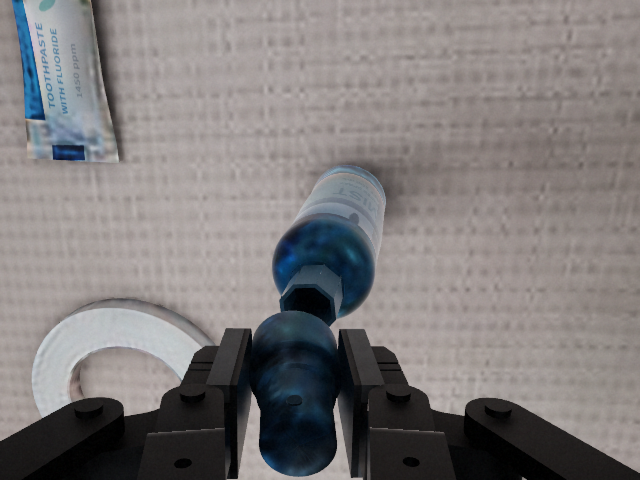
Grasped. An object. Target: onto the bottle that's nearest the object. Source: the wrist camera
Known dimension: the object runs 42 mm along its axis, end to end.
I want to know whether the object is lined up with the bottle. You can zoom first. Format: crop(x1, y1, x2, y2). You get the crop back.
crop(110, 210, 380, 480)
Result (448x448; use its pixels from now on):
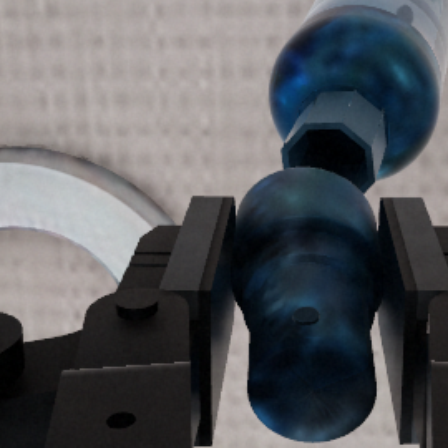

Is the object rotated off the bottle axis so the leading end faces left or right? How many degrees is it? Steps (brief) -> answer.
Leading end at [306, 226]
30 mm back along its center line: [304, 336]
If it were straight, that would be at [266, 330]
The difference has a component of 38.4 px right
At about 6.96 px/mm, that's 38.4 / 6.96 = 5.5 mm
Its rear end leans asin(5.5 / 30) = 11° that way, so its leading end points left
Answer: Left, 11°

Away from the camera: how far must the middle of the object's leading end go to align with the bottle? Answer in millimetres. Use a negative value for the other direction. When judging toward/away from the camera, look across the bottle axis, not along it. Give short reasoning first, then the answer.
Leading end at [306, 226], bottle at [327, 166]
Gap along the axis ≈ 19.1 mm
Pushed straight on, it lands at [325, 177]
Its miss has a component of 10.9 px away from the camera
Scale that way ≈ 4.64 px/mm
Offset = 10.9 / 4.64 = 2.3 mm
Answer: -2.3
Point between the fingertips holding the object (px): [307, 268]
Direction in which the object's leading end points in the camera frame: [-0.03, -0.35, 0.94]
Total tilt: 11°
